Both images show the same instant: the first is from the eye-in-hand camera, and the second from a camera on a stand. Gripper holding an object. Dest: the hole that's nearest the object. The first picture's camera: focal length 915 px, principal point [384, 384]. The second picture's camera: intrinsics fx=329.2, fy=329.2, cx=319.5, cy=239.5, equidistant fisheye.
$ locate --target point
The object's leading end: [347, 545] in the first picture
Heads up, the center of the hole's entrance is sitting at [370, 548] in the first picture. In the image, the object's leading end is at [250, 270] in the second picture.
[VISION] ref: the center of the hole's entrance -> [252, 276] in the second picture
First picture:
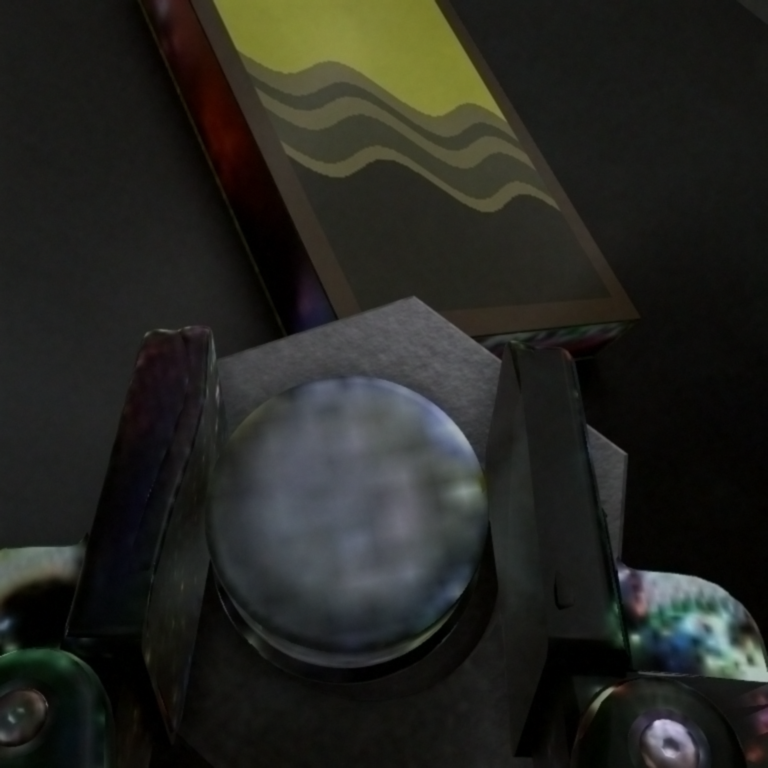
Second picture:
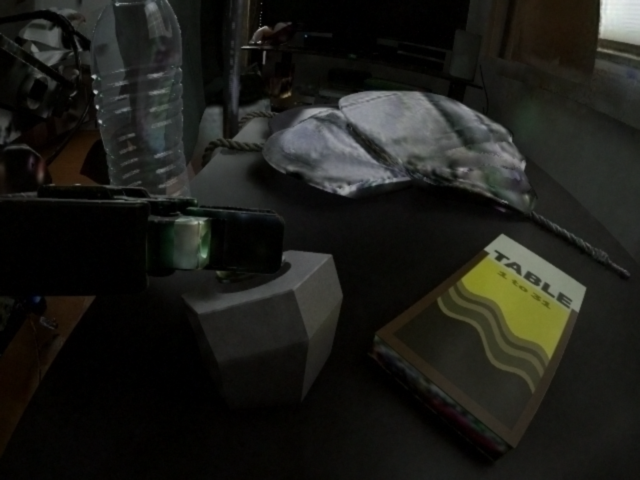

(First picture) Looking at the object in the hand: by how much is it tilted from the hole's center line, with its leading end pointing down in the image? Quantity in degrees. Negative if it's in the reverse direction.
2
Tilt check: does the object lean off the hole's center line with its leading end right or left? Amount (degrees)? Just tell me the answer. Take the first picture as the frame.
0 degrees
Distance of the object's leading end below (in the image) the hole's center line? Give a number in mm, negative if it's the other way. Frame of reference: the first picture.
0.0
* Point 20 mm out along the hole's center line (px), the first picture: [374, 509]
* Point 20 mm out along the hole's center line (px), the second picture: [238, 232]
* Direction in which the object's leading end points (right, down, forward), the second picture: [0.23, 0.95, 0.20]
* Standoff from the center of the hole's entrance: 1.8 mm
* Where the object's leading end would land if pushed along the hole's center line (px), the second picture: [252, 274]
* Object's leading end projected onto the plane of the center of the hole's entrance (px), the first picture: [347, 548]
